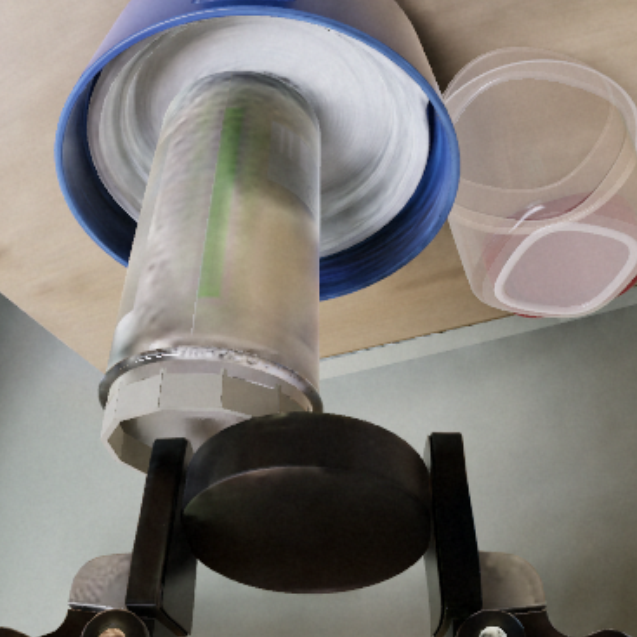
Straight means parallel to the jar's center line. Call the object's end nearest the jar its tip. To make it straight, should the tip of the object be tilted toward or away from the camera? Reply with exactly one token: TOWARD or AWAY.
TOWARD
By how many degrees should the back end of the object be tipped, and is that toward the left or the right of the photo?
2°, toward the right.
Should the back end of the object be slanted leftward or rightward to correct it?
It should be slanted rightward.
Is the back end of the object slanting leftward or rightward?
It slants leftward.
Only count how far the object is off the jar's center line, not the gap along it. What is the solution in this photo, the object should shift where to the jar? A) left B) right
A
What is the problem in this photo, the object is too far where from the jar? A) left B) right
B
